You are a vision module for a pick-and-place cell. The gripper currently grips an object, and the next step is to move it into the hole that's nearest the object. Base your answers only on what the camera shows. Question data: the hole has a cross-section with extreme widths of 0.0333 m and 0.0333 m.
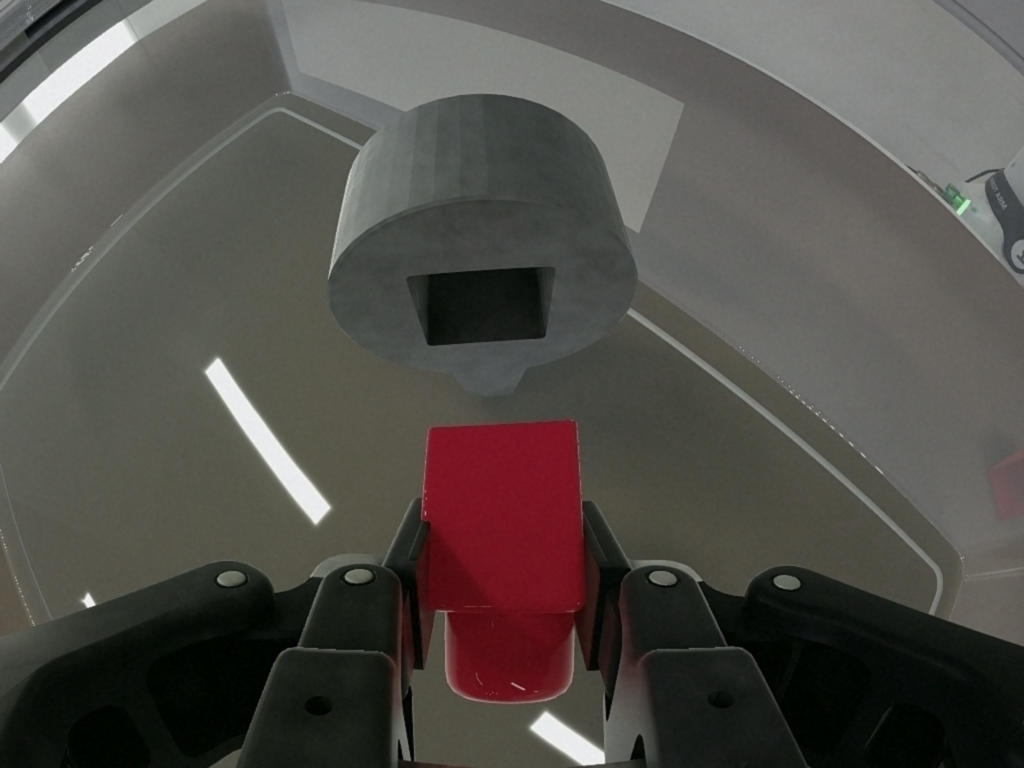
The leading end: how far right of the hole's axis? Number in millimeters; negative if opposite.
4
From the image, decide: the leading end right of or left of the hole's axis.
right
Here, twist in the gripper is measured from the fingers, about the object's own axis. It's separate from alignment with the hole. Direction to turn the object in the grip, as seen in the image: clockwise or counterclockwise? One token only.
clockwise
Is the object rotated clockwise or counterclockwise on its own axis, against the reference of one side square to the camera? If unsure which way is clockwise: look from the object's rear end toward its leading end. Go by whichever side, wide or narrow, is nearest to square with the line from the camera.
counterclockwise
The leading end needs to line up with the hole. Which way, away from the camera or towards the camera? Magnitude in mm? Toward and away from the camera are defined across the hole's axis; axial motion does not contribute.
9 mm towards
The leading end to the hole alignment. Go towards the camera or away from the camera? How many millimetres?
9 mm towards
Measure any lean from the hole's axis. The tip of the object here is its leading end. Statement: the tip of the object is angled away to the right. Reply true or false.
true
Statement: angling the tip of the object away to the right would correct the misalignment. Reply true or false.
false
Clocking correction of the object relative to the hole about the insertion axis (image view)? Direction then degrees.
CW 7.9 deg
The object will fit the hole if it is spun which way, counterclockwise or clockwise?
clockwise
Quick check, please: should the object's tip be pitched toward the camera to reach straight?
Yes
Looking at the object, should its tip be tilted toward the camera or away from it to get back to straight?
toward
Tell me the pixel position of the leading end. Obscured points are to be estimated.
(510,451)
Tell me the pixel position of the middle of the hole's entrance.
(483,310)
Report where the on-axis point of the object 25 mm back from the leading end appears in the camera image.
(509,555)
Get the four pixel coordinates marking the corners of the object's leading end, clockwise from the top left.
(426,426), (576,419), (577,469), (461,473)
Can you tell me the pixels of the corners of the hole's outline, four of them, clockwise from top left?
(404,276), (556,266), (545,338), (427,346)
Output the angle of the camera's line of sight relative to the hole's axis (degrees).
57.8
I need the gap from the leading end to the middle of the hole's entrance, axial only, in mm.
34
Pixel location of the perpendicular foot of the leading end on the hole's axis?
(491,441)
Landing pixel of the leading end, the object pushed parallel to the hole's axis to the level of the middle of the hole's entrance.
(500,327)
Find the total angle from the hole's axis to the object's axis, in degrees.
8.4
